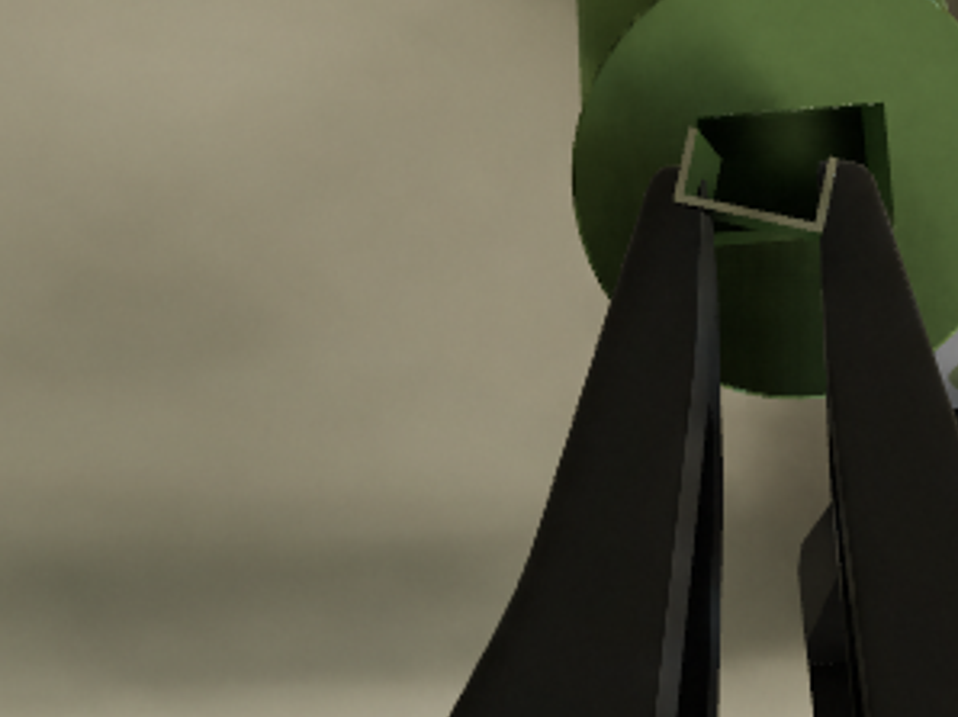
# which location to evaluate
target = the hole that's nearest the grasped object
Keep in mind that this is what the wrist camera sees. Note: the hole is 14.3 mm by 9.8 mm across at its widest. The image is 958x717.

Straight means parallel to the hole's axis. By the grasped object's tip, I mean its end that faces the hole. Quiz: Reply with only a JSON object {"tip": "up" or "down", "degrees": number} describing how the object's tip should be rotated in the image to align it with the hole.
{"tip": "up", "degrees": 5.3}
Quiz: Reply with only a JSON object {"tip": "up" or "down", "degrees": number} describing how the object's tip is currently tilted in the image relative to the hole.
{"tip": "down", "degrees": 5.3}
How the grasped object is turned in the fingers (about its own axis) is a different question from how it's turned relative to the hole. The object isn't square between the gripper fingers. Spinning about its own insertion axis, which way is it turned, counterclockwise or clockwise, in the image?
clockwise
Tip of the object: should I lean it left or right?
Left.
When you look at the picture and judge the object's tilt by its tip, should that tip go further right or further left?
The tip should go further left.
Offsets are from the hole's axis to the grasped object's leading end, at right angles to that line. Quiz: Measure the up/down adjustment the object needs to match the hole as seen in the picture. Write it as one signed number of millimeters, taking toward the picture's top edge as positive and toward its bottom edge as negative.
+1.9 mm
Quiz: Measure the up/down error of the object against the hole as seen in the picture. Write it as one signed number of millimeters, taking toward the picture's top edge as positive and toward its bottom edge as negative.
-1.9 mm
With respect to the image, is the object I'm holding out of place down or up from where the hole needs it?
down
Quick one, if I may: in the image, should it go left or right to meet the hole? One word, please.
right
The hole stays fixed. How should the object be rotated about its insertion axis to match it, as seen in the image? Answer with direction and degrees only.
counterclockwise 16.7 degrees
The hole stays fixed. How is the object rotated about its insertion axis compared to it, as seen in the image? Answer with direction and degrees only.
clockwise 16.7 degrees
